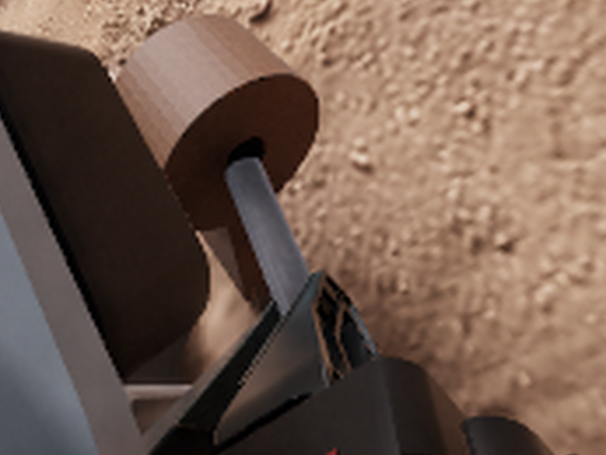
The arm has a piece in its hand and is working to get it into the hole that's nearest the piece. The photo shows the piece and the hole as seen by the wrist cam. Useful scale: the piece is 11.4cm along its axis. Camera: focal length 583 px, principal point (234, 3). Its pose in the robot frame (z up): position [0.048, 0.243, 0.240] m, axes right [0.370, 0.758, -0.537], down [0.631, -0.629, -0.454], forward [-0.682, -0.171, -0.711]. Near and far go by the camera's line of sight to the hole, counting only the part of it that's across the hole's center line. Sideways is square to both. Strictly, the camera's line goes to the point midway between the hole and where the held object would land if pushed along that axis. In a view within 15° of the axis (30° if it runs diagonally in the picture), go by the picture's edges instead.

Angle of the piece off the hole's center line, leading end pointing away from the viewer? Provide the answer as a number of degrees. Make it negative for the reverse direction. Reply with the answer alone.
-3
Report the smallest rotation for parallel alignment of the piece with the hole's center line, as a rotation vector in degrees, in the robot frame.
[0, 1, 15]
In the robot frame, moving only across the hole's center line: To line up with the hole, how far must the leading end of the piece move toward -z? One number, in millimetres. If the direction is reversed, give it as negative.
6.2
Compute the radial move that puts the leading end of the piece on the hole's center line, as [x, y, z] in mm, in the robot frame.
[-0.5, 2.1, -6.2]
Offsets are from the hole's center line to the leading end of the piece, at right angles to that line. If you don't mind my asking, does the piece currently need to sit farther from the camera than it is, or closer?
farther
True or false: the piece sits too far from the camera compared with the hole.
False
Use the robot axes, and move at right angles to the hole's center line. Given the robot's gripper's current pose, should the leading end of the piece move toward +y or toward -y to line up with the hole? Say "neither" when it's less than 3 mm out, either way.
neither
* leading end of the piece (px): (242, 169)
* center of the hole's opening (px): (246, 157)
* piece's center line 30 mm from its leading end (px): (280, 258)
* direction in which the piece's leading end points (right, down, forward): [-0.35, -0.64, 0.69]
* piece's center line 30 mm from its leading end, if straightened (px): (302, 240)
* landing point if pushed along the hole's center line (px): (232, 156)
